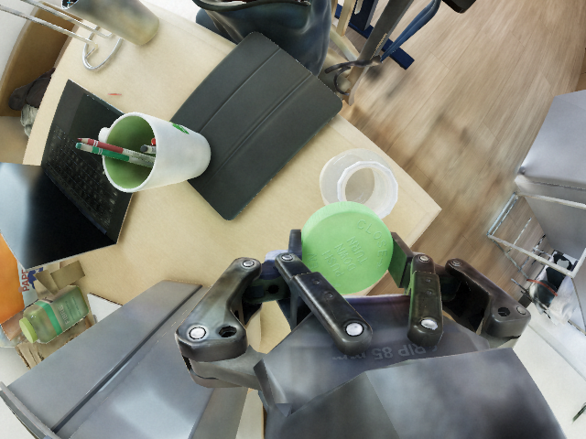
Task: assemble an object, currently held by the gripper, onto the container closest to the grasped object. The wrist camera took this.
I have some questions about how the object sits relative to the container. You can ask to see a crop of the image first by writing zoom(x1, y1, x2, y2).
zoom(240, 110, 460, 330)
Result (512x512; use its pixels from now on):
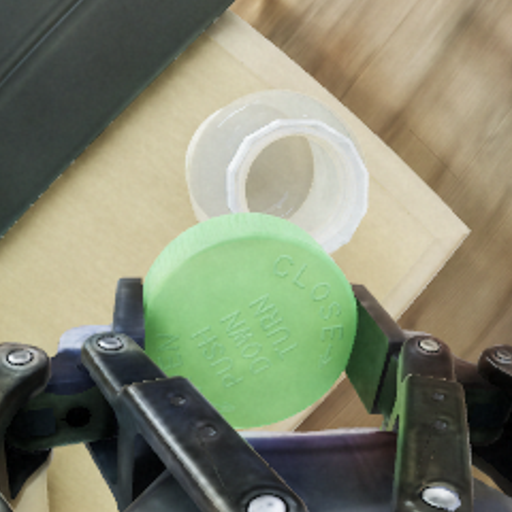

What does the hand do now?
Tilt the object's rear end 3° to the left and 9° toward the top of the picture, pivoting on its leading end. Move the object 26.1 mm to the right and 30.6 mm toward the top of the picture. Then guide it straight on.
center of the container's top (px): (301, 190)
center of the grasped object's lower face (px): (241, 310)
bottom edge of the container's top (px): (297, 262)
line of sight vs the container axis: 13°
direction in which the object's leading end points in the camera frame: [0.03, -0.35, 0.93]
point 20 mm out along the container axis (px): (313, 196)

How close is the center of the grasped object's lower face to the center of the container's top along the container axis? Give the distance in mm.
Hard to tell when looking along the axis: probably 33 to 55 mm. A look from the side would help.
